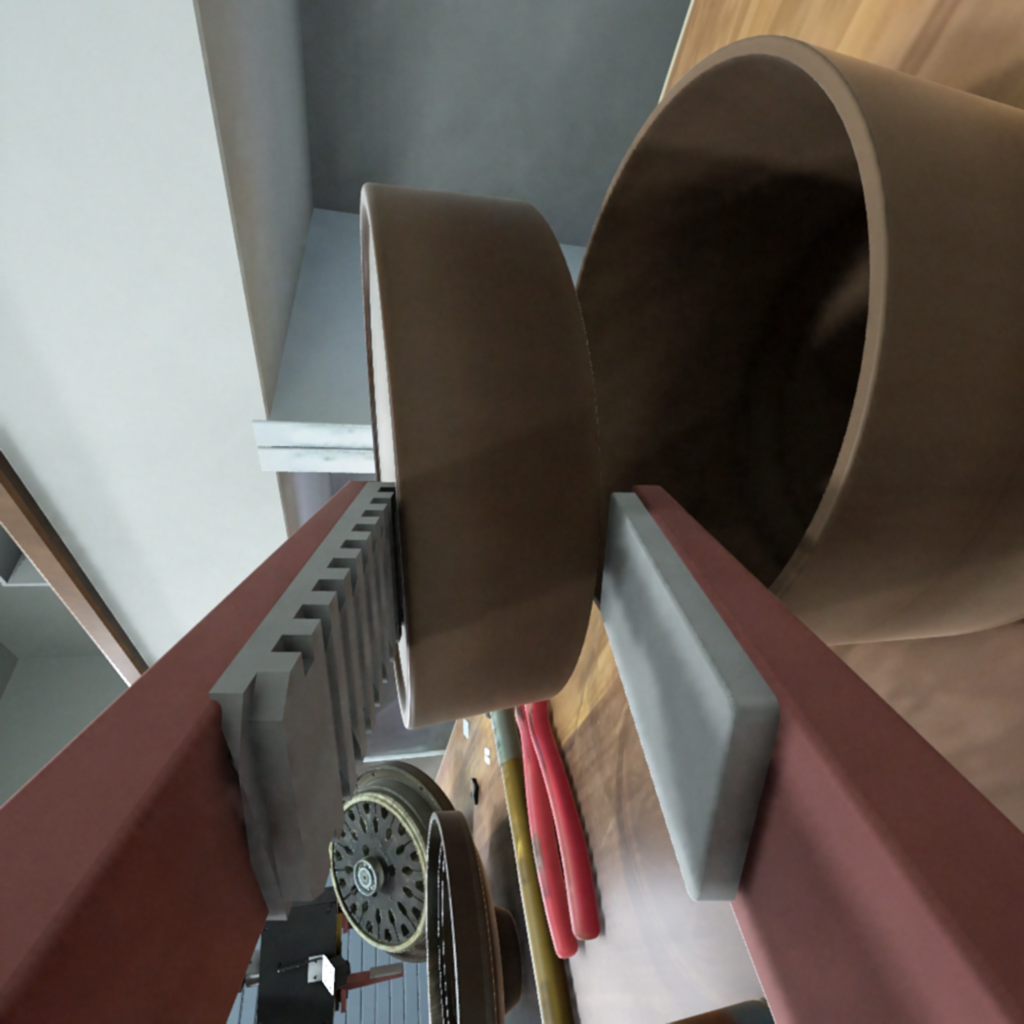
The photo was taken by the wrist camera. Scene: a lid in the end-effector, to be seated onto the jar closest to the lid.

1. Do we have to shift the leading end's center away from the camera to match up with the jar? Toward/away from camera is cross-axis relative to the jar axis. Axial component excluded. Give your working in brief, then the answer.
Leading end at [503, 462], jar at [642, 382]
Gap along the axis ≈ 20.3 mm
Pushed straight on, it lands at [592, 466]
Its miss has a component of 42.5 px away from the camera
Scale that way ≈ 2.09 px/mm
Offset = 42.5 / 2.09 = 20.3 mm
=> no
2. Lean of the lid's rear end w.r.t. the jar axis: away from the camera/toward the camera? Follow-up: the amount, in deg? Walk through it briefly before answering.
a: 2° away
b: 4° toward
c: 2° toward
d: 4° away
Leading end at [503, 462]
20 mm back along its center line: [409, 468]
If it were straight, that would be at [408, 458]
The difference has a component of 0.3 px toward the camera
At about 0.51 px/mm, that's 0.3 / 0.51 = 0.6 mm
Its rear end leans asin(0.6 / 20) = 2° that way, so its leading end points away from the camera
=> c
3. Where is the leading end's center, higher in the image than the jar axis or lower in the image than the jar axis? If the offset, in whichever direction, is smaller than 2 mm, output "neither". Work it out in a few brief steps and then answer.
Leading end at [503, 462], jar at [642, 382]
Gap along the axis ≈ 20.3 mm
Pushed straight on, it lands at [592, 466]
Its miss has a component of 85.1 px down in the image
Scale that way ≈ 5.01 px/mm
Offset = 85.1 / 5.01 = 17.0 mm
=> lower
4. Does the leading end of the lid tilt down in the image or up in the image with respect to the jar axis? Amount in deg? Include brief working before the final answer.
Leading end at [503, 462]
20 mm back along its center line: [409, 468]
If it were straight, that would be at [408, 458]
The difference has a component of 9.0 px down in the image
At about 4.9 px/mm, that's 9.0 / 4.9 = 1.8 mm
Its rear end leans asin(1.8 / 20) = 5° that way, so its leading end points up in the image
=> up, 5°
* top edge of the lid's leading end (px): [495, 214]
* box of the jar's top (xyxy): [556, 33, 881, 656]
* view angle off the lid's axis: 75°
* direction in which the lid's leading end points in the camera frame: [0.96, -0.08, 0.26]
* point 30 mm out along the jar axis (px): [480, 369]
